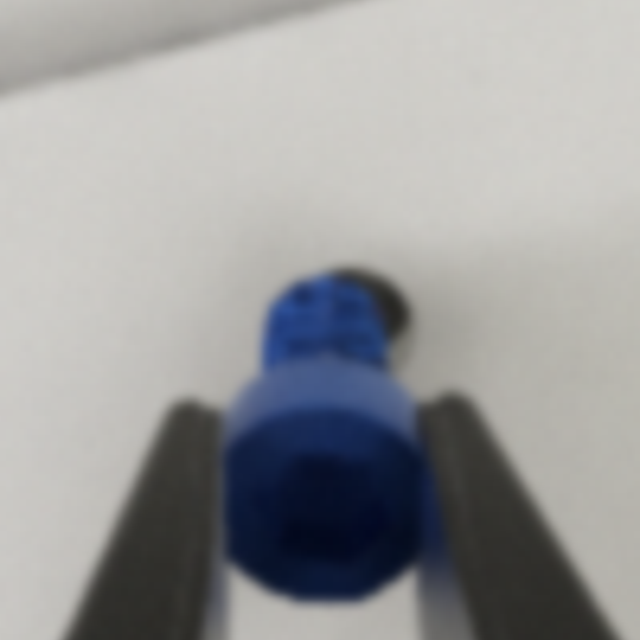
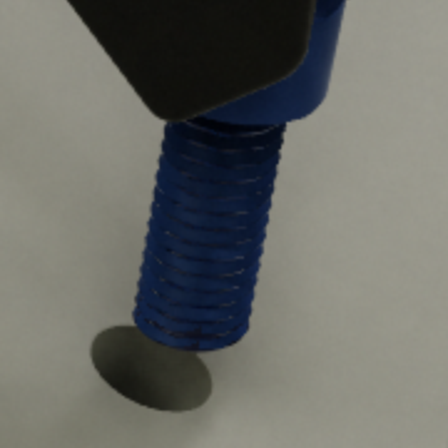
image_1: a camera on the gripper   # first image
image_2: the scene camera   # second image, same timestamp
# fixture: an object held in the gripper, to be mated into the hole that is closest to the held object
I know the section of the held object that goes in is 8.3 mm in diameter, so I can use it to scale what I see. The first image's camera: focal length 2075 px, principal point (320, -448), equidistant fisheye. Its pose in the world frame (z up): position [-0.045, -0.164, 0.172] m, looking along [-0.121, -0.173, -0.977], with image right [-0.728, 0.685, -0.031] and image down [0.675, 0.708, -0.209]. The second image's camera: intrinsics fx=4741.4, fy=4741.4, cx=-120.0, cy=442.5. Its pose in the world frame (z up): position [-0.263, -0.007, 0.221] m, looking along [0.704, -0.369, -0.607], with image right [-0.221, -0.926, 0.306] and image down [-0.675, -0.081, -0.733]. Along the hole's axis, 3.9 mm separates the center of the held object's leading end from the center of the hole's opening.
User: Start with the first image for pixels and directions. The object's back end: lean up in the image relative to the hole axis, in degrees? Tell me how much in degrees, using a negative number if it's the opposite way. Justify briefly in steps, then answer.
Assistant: Leading end at (324, 329)
20 mm back along its center line: (320, 450)
If it were straight, that would be at (314, 383)
The difference has a component of 69.0 px down in the image
At about 16.23 px/mm, that's 69.0 / 16.23 = 4.3 mm
Its back end leans asin(4.3 / 20) = 12° that way, so its leading end points up in the image
Final answer: -12

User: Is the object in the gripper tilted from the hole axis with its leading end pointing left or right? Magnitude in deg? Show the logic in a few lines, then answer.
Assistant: Leading end at (324, 329)
20 mm back along its center line: (320, 450)
If it were straight, that would be at (314, 383)
The difference has a component of 5.9 px right
At about 17.07 px/mm, that's 5.9 / 17.07 = 0.3 mm
Its back end leans asin(0.3 / 20) = 1° that way, so its leading end points left
Final answer: left, 1°

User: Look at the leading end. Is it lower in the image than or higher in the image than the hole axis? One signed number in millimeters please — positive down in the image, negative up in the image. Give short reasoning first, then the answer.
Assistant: Leading end at (324, 329), hole at (348, 331)
Gap along the axis ≈ 3.9 mm
Pushed straight in, it lands at (326, 320)
Its miss has a component of 11.2 px up in the image
Scale that way ≈ 13.84 px/mm
Offset = 11.2 / 13.84 = 0.8 mm
Final answer: -0.8

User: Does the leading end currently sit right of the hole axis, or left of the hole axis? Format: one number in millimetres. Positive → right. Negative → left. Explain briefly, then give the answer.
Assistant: Leading end at (324, 329), hole at (348, 331)
Gap along the axis ≈ 3.9 mm
Pushed straight in, it lands at (326, 320)
Its miss has a component of 23.0 px left
Scale that way ≈ 14.35 px/mm
Offset = 23.0 / 14.35 = 1.6 mm
Final answer: -1.6
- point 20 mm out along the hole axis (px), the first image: (343, 384)
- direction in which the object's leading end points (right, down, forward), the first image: [0.01, 0.00, 1.00]
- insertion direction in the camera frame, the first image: [0.03, 0.21, 0.98]
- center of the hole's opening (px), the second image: (152, 367)
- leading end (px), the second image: (190, 323)
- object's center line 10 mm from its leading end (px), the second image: (212, 203)
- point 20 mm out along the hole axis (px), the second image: (251, 150)
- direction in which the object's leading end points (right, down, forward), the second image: [-0.12, 0.82, 0.56]
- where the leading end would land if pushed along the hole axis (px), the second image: (171, 363)

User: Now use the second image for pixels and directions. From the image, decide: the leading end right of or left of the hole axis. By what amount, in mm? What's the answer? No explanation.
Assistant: right, 1.1 mm

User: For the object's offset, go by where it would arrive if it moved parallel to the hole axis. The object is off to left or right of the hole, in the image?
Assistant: Right

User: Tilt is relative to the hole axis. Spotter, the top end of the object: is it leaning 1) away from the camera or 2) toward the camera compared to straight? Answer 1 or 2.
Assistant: 1

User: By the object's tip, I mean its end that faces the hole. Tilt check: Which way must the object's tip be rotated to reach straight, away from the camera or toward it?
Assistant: The tip must be rotated 2° away from the camera.
